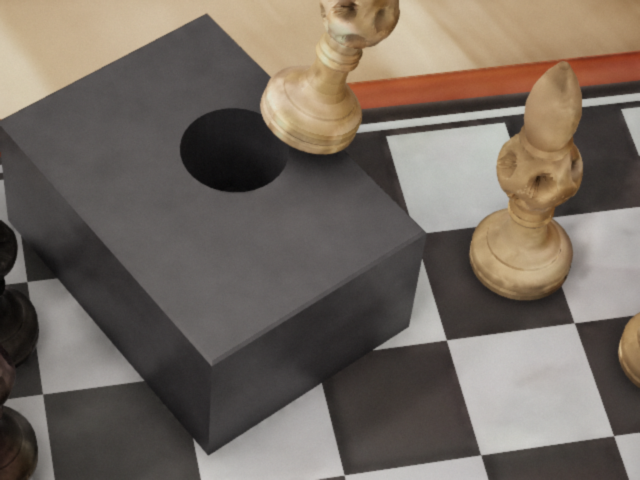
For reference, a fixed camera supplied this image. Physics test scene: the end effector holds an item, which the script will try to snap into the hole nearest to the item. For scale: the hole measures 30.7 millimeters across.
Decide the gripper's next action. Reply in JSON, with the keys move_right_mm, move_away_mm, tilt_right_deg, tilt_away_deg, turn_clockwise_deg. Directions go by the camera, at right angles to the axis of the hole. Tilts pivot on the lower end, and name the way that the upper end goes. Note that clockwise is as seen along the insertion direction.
{"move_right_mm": -19.8, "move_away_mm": -5.8, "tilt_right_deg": -15, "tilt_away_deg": -6, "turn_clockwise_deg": 0}
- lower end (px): (307, 118)
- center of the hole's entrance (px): (234, 149)
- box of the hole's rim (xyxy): [179, 108, 288, 192]
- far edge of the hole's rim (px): (238, 108)
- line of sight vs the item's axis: 49 degrees
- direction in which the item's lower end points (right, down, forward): [-0.33, 0.63, 0.70]

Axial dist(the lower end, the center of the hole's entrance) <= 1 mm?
no
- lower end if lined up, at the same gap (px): (235, 129)
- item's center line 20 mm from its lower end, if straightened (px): (311, 71)
